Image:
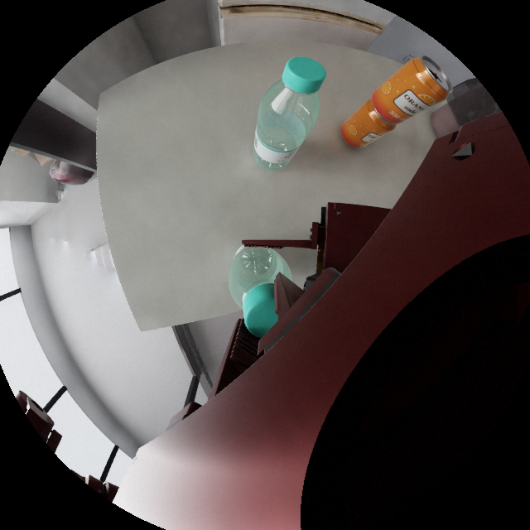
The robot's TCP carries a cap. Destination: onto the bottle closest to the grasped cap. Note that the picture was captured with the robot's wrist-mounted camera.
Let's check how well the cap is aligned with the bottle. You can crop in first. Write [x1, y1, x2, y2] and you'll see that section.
[220, 250, 320, 350]
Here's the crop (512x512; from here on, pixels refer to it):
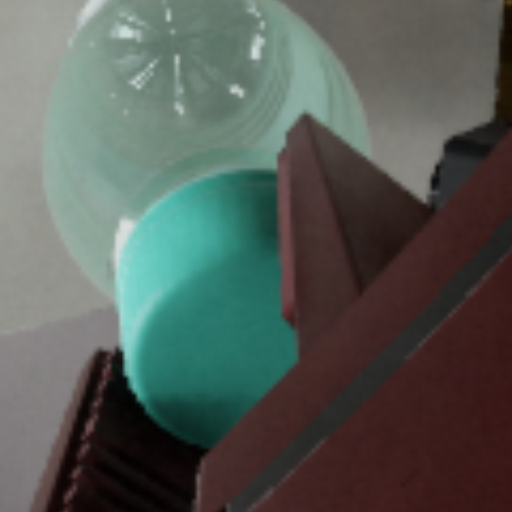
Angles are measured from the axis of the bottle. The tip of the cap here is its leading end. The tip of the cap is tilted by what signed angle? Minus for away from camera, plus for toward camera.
+11°
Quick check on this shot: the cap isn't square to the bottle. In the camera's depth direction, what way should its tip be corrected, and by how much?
Away from the camera, 11°
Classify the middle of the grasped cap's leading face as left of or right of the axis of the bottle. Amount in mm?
Right, 0.8 mm
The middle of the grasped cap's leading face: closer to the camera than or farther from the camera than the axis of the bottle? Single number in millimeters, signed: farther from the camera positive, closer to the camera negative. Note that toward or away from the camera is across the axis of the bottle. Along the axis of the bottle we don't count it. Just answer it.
-1.9
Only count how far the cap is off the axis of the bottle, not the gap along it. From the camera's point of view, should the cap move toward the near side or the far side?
Toward the far side.
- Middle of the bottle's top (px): [233, 261]
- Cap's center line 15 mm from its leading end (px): [262, 348]
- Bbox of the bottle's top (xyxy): [114, 147, 350, 366]
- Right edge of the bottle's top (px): [348, 229]
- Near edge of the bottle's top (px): [202, 151]
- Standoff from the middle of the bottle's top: 11.6 mm
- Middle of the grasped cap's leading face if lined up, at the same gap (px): [242, 293]
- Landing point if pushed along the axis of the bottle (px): [236, 248]
